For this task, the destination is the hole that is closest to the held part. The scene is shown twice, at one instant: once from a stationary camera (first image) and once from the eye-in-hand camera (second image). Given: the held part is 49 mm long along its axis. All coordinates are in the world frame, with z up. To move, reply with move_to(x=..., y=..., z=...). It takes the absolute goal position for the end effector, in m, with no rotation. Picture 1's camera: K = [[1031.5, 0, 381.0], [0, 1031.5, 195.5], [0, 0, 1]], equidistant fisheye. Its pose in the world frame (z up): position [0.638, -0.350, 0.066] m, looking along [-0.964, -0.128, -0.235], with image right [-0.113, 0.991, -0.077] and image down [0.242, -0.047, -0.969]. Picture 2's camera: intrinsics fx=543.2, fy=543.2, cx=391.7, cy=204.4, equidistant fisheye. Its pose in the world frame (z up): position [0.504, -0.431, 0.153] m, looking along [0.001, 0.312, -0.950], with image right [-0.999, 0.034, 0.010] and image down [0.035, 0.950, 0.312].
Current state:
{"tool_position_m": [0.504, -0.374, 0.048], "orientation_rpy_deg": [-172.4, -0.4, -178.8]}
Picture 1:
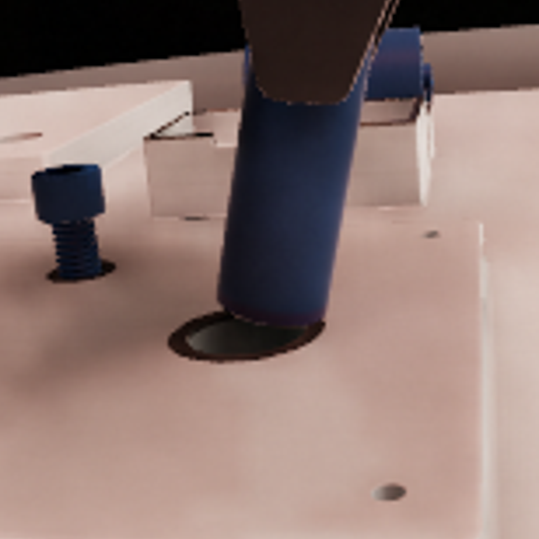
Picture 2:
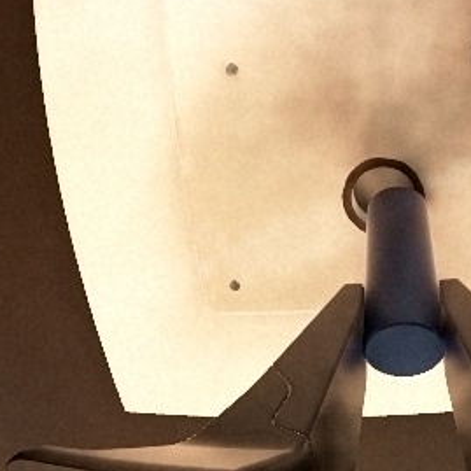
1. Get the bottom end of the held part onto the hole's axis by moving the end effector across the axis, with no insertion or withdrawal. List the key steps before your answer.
Now at [0.504, -0.374, 0.048]
Move by [0.004, -0.003, 0.000]
x: 0.504 + 0.004 = 0.508
y: -0.374 - 0.003 = -0.377
z: 0.048 + 0.000 = 0.048
So: move_to(x=0.508, y=-0.377, z=0.048)

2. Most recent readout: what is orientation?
[-172.4, -0.4, -178.8]
